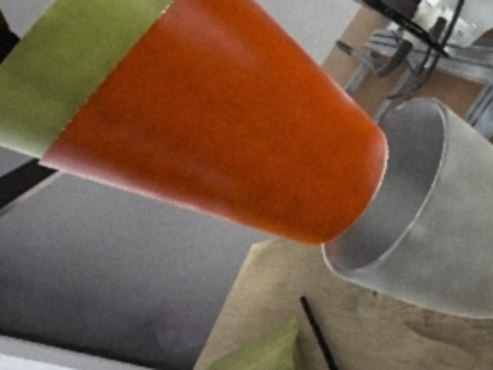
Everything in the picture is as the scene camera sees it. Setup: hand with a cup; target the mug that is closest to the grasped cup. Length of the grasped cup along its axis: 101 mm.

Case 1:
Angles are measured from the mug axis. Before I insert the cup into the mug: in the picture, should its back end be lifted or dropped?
Dropped
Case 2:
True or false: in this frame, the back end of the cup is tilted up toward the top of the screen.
True
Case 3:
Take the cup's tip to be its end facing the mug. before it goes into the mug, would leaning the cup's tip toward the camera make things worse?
no
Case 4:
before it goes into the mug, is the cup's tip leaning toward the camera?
no
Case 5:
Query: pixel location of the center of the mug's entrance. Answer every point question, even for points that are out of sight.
[378, 177]
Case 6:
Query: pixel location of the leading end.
[340, 181]
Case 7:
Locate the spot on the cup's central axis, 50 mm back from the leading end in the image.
[240, 119]
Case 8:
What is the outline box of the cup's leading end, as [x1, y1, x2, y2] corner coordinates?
[297, 126, 389, 245]
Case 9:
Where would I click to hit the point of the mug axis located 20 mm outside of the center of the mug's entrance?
[343, 157]
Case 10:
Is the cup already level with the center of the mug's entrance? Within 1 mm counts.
no
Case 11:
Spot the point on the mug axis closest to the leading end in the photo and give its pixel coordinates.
[350, 161]
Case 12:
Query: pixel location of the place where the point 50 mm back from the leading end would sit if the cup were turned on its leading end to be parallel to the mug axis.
[234, 123]
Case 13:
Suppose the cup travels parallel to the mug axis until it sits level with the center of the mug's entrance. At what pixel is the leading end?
[369, 197]
